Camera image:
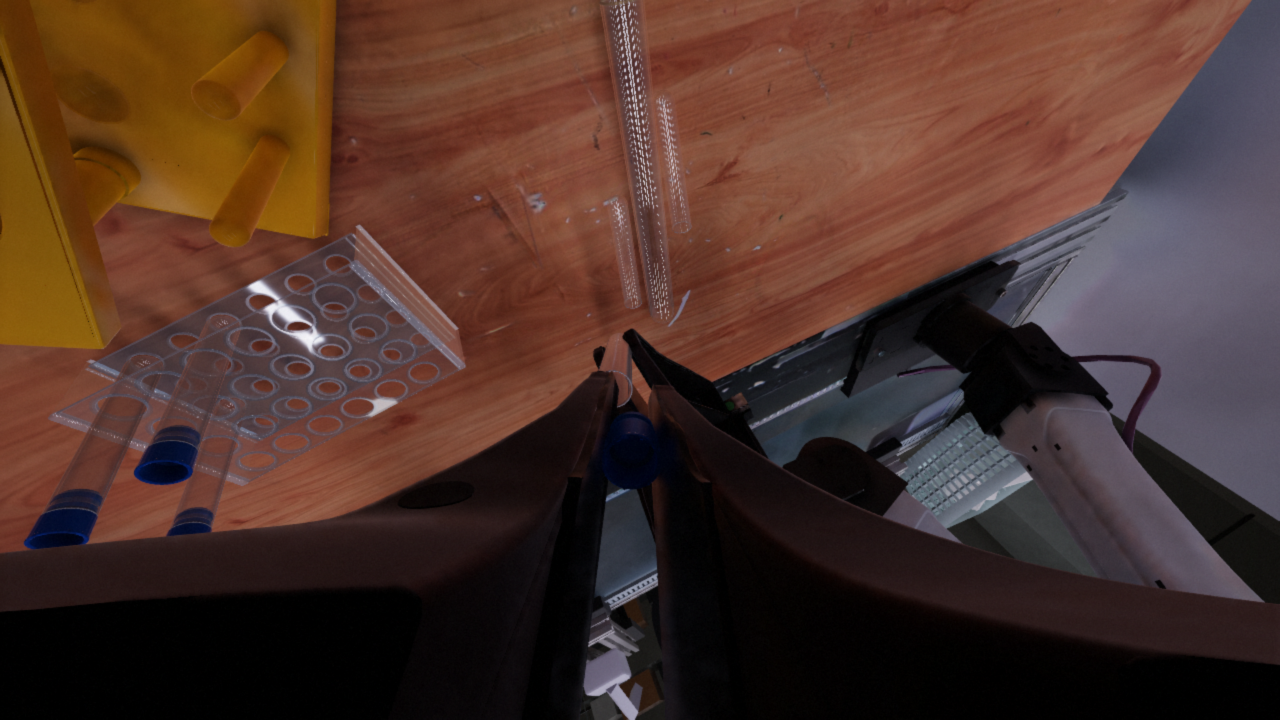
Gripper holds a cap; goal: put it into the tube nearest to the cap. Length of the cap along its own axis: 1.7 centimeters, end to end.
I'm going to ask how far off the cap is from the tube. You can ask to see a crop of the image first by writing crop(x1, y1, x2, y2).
crop(570, 330, 710, 470)
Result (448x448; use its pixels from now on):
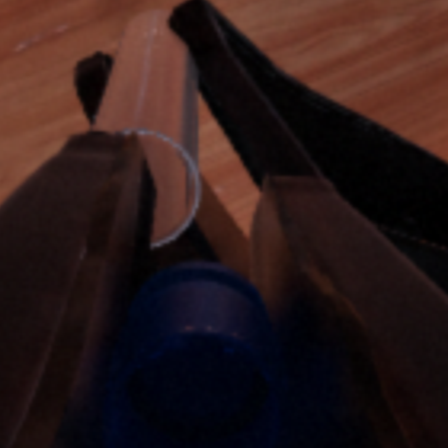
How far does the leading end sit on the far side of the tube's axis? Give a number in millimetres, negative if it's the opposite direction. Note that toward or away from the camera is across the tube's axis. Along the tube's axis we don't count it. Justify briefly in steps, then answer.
Leading end at (198, 320), tube at (136, 190)
Gap along the axis ≈ 25.4 mm
Pushed straight in, it lands at (198, 216)
Its miss has a component of 22.0 px away from the camera
Scale that way ≈ 9.9 px/mm
Offset = 22.0 / 9.9 = 2.2 mm
=> 2.2
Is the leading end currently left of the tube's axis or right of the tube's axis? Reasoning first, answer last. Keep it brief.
Leading end at (198, 320), tube at (136, 190)
Gap along the axis ≈ 25.4 mm
Pushed straight in, it lands at (198, 216)
Its miss has a component of 63.0 px right
Scale that way ≈ 10.38 px/mm
Offset = 63.0 / 10.38 = 6.1 mm
=> right
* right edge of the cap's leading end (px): (268, 324)
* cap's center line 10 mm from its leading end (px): (197, 377)
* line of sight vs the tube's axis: 17°
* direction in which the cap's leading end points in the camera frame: [-0.02, -0.24, 0.97]
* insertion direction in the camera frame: [-0.02, -0.23, 0.97]
